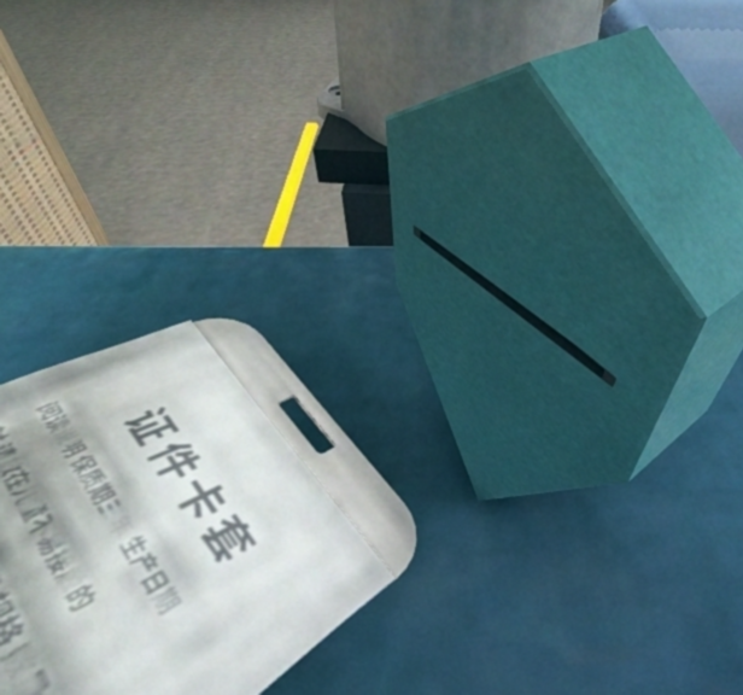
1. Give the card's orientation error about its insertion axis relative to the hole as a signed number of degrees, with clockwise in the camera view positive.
9°
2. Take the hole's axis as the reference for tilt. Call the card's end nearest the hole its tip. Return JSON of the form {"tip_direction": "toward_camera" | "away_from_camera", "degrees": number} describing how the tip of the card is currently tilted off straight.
{"tip_direction": "away_from_camera", "degrees": 12}
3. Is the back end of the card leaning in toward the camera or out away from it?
toward
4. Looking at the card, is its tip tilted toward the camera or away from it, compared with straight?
away
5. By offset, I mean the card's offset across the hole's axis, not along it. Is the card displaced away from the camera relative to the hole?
No
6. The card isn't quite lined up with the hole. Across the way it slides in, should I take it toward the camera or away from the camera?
away
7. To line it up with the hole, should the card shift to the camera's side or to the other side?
the other side
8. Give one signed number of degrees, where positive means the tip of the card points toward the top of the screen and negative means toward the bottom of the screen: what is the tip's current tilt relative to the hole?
-3
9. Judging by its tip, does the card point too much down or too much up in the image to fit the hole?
down
